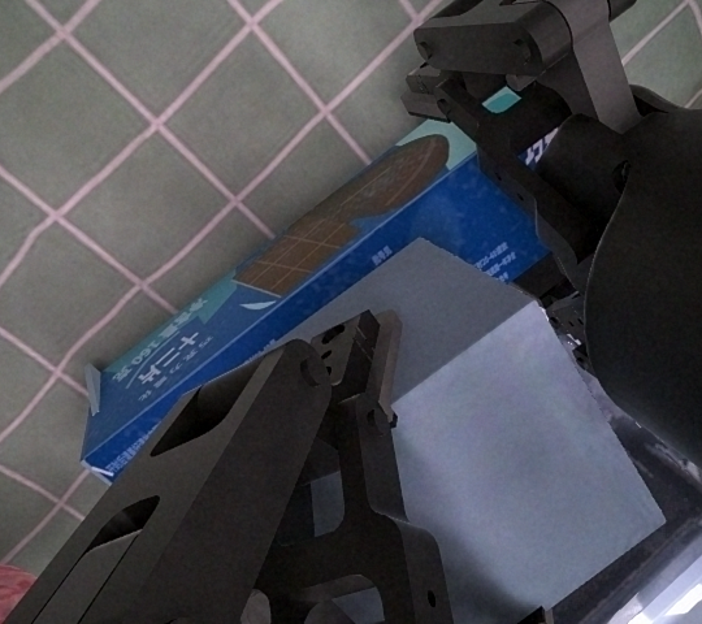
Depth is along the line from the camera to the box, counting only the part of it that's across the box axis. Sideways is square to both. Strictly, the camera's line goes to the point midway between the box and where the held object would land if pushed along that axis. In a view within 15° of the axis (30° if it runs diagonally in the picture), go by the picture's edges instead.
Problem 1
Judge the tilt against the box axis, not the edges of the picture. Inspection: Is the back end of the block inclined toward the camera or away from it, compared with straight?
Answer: The back end is inclined 7.0° toward the camera.
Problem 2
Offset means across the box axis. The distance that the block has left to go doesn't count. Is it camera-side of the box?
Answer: No.
